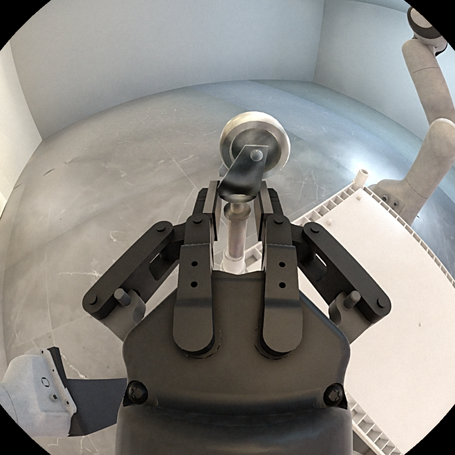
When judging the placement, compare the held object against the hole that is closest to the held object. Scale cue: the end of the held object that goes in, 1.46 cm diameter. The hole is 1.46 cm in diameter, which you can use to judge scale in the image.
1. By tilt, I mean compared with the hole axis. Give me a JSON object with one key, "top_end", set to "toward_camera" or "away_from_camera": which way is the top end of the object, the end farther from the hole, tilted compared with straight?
{"top_end": "away_from_camera"}
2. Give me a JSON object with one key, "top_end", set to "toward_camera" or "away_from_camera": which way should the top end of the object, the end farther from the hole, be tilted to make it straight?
{"top_end": "toward_camera"}
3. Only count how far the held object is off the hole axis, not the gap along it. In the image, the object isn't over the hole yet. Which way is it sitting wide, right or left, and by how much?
Right, 1.6 mm
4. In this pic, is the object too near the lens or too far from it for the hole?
Too near
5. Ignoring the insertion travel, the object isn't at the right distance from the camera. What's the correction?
Move it farther from the camera.
